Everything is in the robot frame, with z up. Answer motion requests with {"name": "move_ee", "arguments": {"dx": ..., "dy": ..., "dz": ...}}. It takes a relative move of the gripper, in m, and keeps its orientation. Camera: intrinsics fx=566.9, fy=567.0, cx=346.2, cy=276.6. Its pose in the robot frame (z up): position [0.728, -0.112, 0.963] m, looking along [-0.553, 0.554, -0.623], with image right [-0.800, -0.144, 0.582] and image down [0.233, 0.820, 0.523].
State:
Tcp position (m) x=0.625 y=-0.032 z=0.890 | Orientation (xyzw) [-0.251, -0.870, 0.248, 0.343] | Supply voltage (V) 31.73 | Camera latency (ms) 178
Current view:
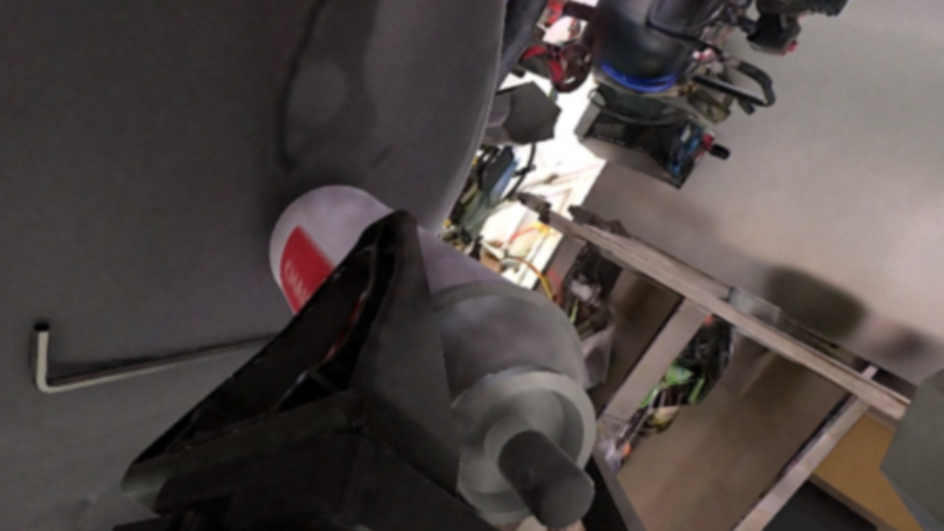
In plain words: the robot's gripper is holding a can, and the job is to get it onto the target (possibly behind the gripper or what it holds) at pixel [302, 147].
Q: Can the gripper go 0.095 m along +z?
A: {"name": "move_ee", "arguments": {"dx": 0.000, "dy": 0.000, "dz": 0.095}}
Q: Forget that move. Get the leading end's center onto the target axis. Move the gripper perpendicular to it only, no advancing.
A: {"name": "move_ee", "arguments": {"dx": 0.007, "dy": -0.036, "dz": 0.000}}
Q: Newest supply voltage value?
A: 31.73 V
